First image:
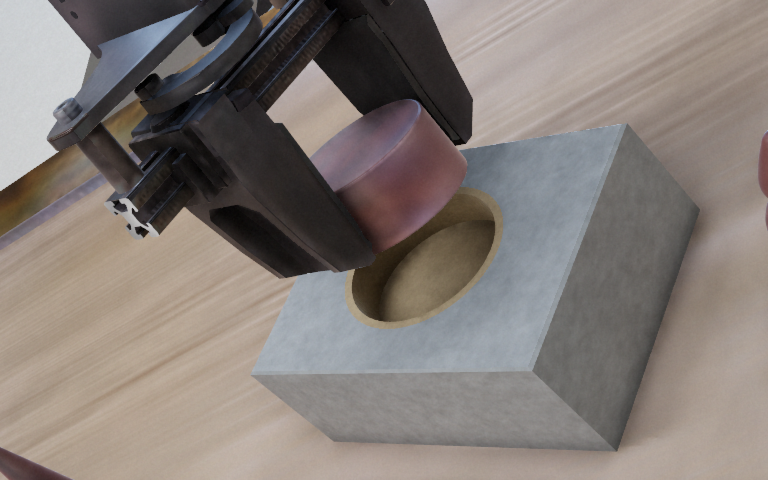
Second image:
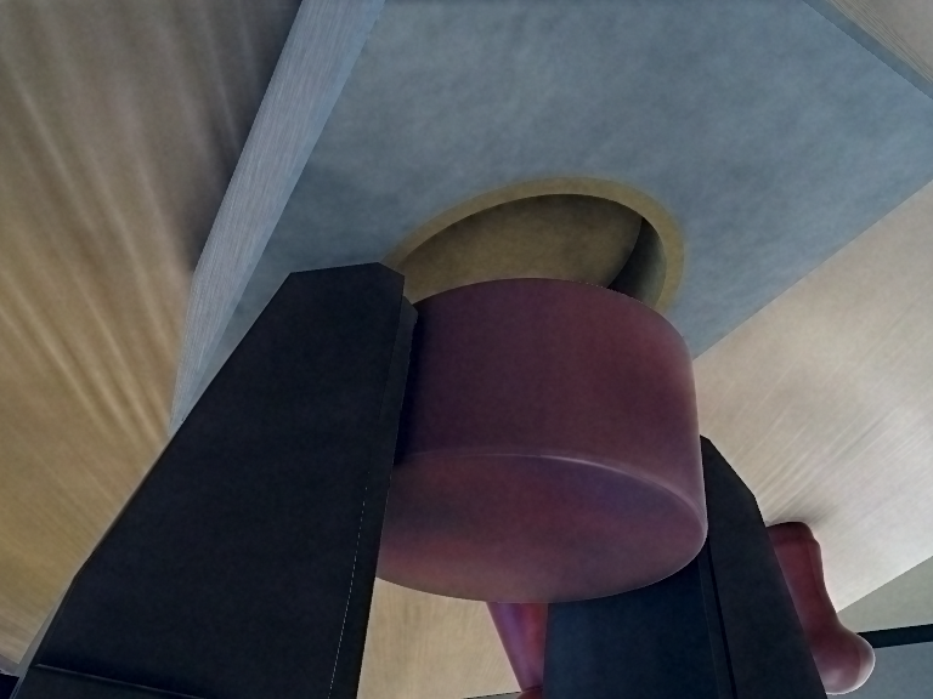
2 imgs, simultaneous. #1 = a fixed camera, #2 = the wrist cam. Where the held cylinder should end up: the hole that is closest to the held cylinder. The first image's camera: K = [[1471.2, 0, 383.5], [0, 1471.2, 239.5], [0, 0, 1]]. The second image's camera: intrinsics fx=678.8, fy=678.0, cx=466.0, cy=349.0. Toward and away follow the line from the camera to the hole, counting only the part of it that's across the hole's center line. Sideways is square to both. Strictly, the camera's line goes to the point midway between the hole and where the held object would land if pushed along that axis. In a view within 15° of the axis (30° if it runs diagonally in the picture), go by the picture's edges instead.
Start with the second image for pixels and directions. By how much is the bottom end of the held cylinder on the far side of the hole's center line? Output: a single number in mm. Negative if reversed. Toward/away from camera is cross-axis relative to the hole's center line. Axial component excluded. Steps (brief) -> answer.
The second image: leading end at (511, 392), hole at (511, 321)
The first image: leading end at (399, 207), hole at (421, 256)
Let g be the gap along the axis, d the offset away from the second image's camera, and s the offset to the right in the second image
s ≈ -1.6 mm
In the second image it looks 7.7 mm out along the axis: 0.79 g + 0.62 d + 0.01 s = 7.7
In the first image it looks -4.5 mm across the axis (down is positive): 0.96 d + 0.28 s = -4.5
Solving: g = 13.1 mm, d = -4.2 mm
Final answer: -4.2

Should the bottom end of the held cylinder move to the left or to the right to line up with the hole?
right

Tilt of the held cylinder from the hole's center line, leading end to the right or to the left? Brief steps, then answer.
Leading end at (511, 392)
10 mm back along its center line: (503, 474)
If it were straight, that would be at (527, 474)
The difference has a component of 23.4 px to the left
At about 9.84 px/mm, that's 23.4 / 9.84 = 2.4 mm
Its rear end leans asin(2.4 / 10) = 14° that way, so its leading end points to the right
Final answer: right

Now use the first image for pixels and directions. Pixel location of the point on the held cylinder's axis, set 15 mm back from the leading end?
(358, 158)

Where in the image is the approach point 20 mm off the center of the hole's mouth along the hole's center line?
(367, 204)

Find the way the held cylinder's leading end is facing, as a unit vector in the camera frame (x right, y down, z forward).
[0.61, 0.71, 0.34]

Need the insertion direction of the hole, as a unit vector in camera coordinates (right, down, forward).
[0.61, 0.58, 0.54]

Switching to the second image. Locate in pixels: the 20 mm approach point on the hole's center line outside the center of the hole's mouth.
(540, 462)

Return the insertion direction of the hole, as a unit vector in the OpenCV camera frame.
[-0.12, -0.80, 0.59]

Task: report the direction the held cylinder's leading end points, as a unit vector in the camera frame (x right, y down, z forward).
[0.12, -0.80, 0.59]

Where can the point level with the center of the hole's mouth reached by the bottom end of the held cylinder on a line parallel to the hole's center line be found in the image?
(494, 302)

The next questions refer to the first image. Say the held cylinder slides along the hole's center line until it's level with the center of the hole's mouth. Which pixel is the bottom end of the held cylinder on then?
(434, 241)

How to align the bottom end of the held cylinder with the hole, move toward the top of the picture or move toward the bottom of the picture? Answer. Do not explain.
down

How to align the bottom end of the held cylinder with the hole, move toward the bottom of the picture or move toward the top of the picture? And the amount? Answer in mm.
down, 4.5 mm

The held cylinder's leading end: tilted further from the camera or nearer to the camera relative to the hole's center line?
nearer

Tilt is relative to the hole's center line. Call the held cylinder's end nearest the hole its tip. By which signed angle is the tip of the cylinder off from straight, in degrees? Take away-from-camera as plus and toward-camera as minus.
-13°
